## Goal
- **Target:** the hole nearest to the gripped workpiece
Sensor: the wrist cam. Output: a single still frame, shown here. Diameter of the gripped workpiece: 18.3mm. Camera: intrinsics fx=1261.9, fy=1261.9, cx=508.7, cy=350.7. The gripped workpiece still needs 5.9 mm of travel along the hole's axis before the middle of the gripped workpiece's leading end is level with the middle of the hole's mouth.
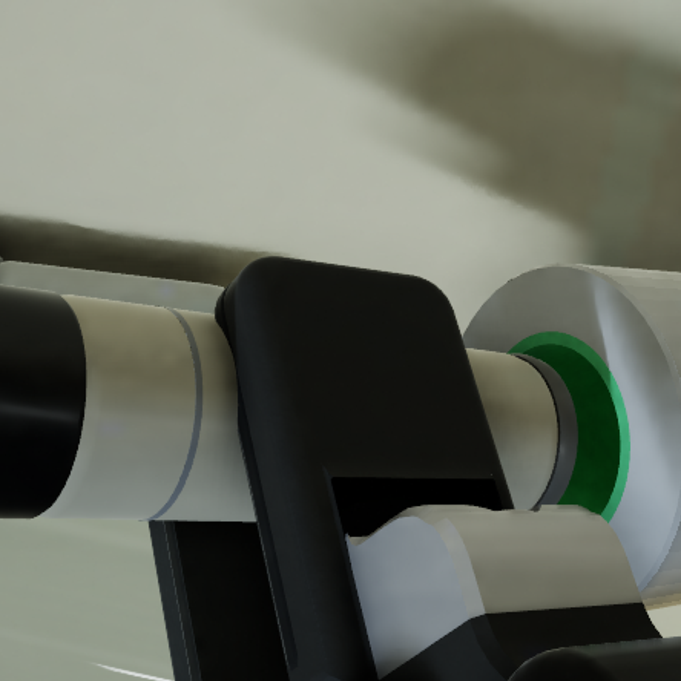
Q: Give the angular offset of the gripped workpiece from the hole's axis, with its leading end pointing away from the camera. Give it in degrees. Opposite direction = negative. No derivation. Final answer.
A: 0

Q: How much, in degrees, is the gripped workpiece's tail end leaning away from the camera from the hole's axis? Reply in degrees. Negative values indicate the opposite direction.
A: 0
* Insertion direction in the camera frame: [0.75, 0.01, 0.66]
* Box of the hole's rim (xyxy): [486, 344, 620, 540]
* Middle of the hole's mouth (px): (549, 442)
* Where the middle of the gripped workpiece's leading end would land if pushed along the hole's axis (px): (560, 439)
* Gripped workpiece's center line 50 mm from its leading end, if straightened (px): (54, 462)

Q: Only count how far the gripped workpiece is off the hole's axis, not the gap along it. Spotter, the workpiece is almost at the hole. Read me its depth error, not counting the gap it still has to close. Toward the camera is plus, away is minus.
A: +2 mm

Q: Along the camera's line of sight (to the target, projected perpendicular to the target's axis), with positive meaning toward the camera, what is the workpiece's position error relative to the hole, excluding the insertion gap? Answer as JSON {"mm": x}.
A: {"mm": 2}
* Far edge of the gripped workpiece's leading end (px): (466, 443)
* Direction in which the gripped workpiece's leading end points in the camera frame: [0.76, 0.10, 0.65]

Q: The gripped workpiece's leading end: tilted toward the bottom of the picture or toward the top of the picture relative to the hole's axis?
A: Down
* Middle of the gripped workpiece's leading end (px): (520, 440)
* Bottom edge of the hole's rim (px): (554, 540)
